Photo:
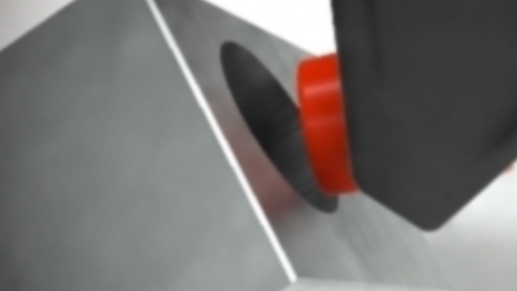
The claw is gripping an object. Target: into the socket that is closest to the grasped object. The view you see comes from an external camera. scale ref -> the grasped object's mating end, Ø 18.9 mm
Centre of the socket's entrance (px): [281, 126]
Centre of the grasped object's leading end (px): [314, 128]
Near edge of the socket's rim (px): [256, 141]
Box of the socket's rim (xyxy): [220, 41, 338, 213]
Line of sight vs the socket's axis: 75°
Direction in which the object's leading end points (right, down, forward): [-0.98, 0.18, 0.11]
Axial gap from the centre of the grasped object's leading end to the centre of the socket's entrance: 3.7 mm
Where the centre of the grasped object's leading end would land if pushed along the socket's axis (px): [289, 144]
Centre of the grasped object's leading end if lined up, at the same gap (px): [305, 111]

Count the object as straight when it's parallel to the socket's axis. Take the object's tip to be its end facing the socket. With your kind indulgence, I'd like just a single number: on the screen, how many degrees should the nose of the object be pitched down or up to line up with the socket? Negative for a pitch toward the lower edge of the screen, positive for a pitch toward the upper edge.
-21°

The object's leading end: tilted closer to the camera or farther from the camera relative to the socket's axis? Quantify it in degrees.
4° closer

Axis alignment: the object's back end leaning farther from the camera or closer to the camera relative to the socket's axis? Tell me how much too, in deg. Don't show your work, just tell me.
4° farther
